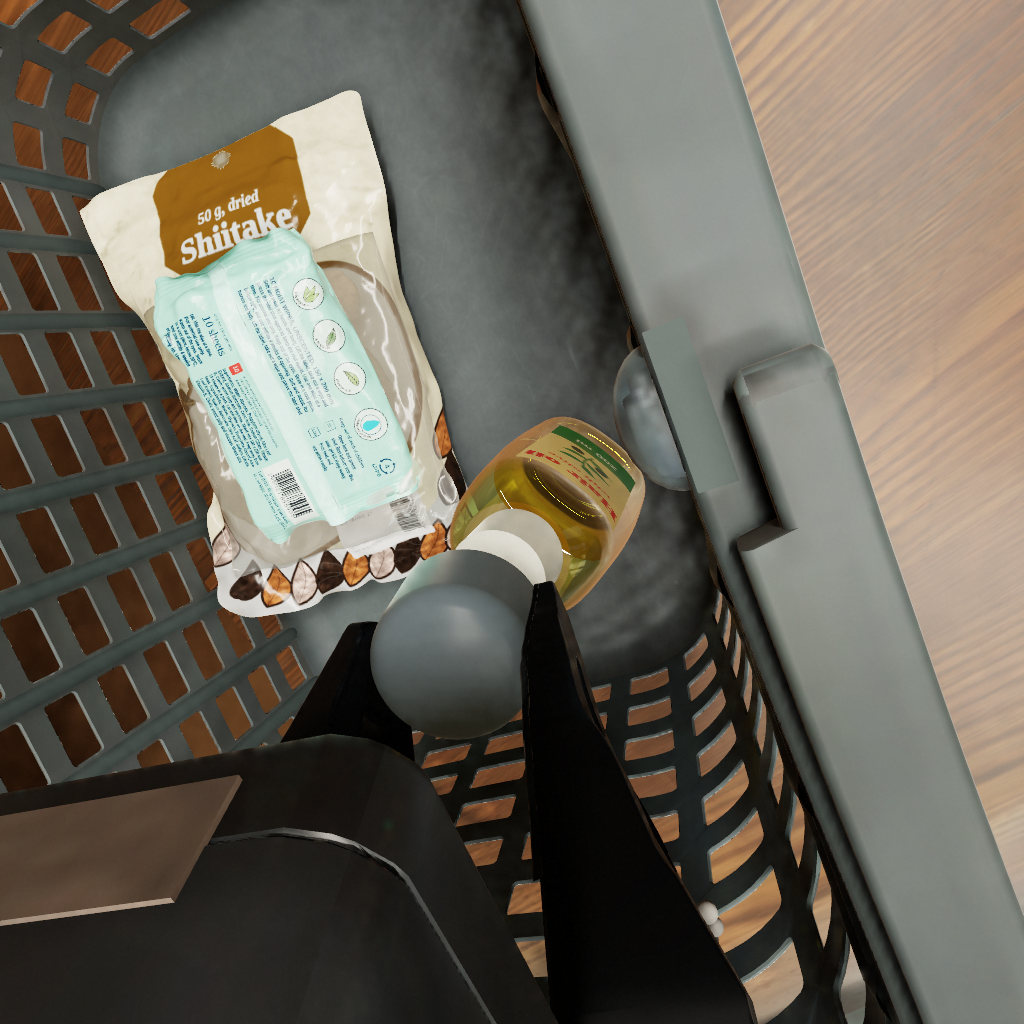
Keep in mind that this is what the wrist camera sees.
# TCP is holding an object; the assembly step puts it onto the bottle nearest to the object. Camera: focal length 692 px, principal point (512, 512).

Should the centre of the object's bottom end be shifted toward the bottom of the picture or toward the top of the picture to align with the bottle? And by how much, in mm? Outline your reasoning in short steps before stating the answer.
Leading end at (469, 621), bottle at (494, 580)
Gap along the axis ≈ 33.3 mm
Pushed straight on, it lands at (507, 572)
Its miss has a component of 8.8 px toward the top of the picture
Scale that way ≈ 3.5 px/mm
Offset = 8.8 / 3.5 = 2.5 mm
Answer: down, 2.5 mm
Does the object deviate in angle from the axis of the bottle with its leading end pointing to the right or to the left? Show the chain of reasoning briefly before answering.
Leading end at (469, 621)
20 mm back along its center line: (452, 663)
If it were straight, that would be at (437, 660)
The difference has a component of 14.7 px to the right
At about 4.84 px/mm, that's 14.7 / 4.84 = 3.0 mm
Its back end leans asin(3.0 / 20) = 9° that way, so its leading end points to the left
Answer: left
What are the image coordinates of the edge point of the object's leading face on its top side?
(467, 548)
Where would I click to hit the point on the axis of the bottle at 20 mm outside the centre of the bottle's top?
(471, 607)
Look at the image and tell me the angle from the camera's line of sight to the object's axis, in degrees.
26°
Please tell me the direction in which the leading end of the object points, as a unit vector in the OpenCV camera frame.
[0.11, -0.27, 0.96]
